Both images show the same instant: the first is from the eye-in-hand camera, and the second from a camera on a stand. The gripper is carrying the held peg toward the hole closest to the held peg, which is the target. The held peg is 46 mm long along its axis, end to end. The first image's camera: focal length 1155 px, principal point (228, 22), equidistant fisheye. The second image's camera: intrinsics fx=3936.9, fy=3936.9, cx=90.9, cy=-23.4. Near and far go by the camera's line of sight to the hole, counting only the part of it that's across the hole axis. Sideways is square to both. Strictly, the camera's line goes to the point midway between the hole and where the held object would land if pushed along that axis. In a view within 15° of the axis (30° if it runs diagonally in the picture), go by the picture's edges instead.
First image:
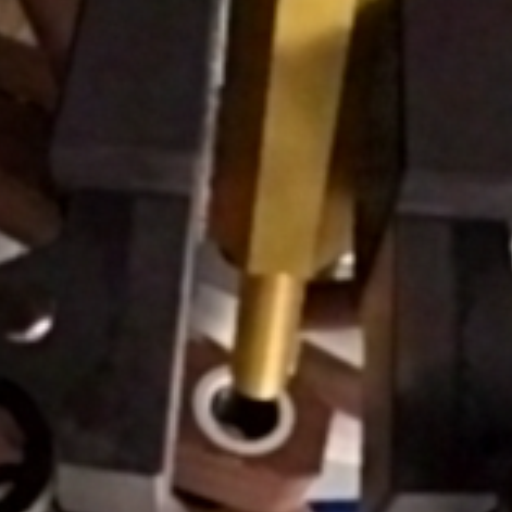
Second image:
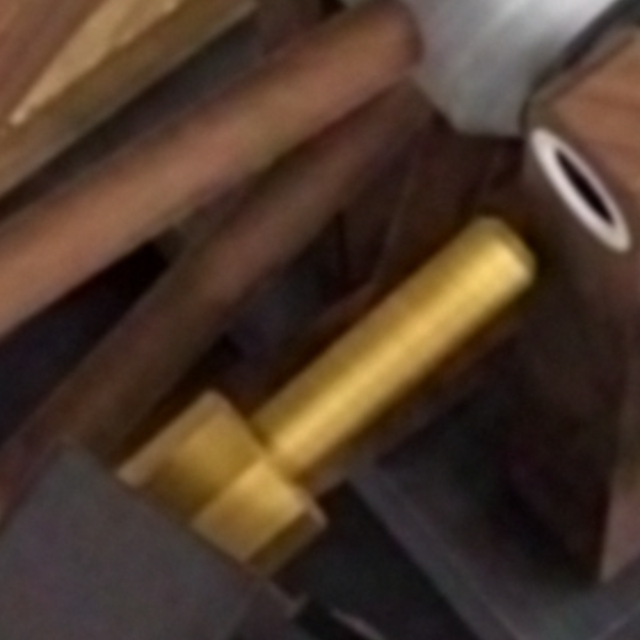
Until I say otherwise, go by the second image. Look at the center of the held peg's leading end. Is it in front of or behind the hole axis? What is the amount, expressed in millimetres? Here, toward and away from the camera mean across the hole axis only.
0.0 mm
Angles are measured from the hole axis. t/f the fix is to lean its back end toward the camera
true
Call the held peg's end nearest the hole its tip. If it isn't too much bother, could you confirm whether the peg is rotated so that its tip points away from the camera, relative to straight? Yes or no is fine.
No
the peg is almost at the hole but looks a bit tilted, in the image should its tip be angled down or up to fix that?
its tip should be angled down.
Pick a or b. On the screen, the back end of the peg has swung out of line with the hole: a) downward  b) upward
a
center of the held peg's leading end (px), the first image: (257, 379)
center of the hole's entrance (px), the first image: (243, 409)
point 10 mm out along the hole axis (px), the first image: (272, 347)
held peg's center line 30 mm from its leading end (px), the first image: (294, 123)
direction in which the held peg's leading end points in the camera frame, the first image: [-0.06, 0.78, 0.62]
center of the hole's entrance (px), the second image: (582, 189)
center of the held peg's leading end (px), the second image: (517, 240)
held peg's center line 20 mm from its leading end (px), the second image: (270, 455)
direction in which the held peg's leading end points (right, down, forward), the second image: [0.75, -0.66, 0.00]
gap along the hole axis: 5.1 mm
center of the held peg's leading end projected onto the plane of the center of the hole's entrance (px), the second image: (582, 189)
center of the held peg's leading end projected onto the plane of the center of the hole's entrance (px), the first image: (243, 409)
